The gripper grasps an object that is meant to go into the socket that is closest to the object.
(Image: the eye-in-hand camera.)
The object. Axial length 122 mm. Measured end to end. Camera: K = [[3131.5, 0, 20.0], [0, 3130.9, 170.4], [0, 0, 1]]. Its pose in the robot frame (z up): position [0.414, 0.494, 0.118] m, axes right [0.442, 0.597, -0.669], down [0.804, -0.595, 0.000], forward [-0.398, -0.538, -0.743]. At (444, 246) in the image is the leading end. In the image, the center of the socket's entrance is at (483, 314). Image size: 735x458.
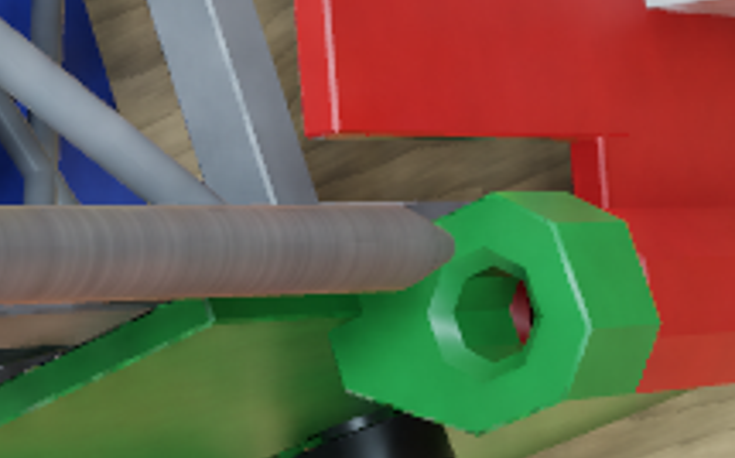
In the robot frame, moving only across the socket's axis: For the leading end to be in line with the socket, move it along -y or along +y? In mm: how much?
-y, 3.8 mm

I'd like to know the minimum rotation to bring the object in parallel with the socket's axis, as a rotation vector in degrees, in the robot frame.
[0, 1, 0]

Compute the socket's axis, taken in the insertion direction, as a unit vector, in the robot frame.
[0.00, 0.00, -1.00]

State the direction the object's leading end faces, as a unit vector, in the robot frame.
[0.01, 0.01, -1.00]

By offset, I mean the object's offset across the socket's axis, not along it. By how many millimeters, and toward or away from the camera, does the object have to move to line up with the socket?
1.3 mm away from the camera.

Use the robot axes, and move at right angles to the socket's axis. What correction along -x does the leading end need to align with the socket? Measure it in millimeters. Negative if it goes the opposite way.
-3.5
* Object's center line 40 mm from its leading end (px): (65, 253)
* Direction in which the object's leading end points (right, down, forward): [0.68, 0.01, 0.73]
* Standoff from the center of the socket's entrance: 6.5 mm
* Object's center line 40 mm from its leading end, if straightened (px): (72, 258)
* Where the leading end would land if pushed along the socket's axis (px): (495, 245)
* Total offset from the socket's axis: 5.2 mm
